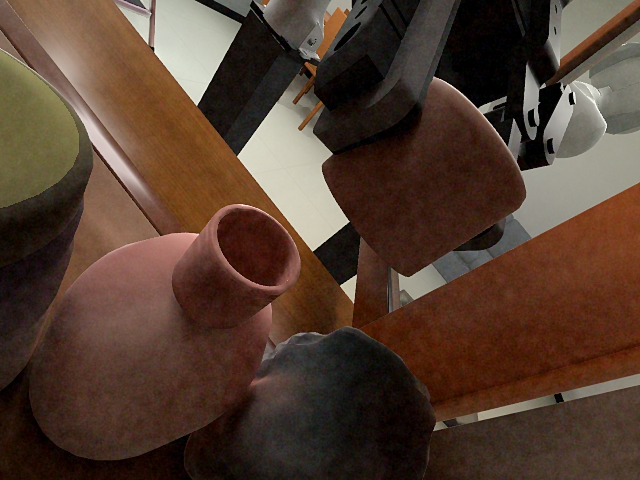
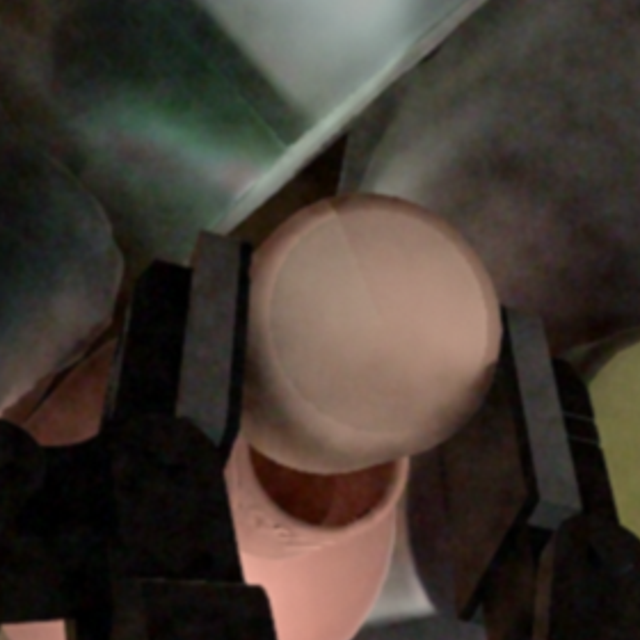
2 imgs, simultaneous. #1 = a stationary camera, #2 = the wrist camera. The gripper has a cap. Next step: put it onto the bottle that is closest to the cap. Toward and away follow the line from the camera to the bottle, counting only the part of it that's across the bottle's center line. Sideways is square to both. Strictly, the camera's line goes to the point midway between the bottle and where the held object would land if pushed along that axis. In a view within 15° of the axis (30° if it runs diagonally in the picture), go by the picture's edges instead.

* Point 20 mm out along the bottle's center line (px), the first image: (303,203)
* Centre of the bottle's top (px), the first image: (259,245)
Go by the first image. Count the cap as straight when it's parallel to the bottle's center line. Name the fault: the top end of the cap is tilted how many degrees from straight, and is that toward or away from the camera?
10 degrees away from the camera
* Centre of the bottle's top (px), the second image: (324,445)
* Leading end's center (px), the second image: (324,352)
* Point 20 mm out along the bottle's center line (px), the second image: (374,418)
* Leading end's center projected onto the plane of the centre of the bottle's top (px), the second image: (254,399)
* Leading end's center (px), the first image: (369,217)
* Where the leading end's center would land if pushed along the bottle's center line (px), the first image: (294,275)
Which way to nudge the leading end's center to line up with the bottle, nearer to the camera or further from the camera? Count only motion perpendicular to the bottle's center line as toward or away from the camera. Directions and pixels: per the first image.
Nearer
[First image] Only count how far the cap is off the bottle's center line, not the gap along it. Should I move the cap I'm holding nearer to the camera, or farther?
I should move it nearer.
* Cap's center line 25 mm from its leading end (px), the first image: (463,145)
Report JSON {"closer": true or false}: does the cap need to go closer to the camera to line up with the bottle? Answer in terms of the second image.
{"closer": false}
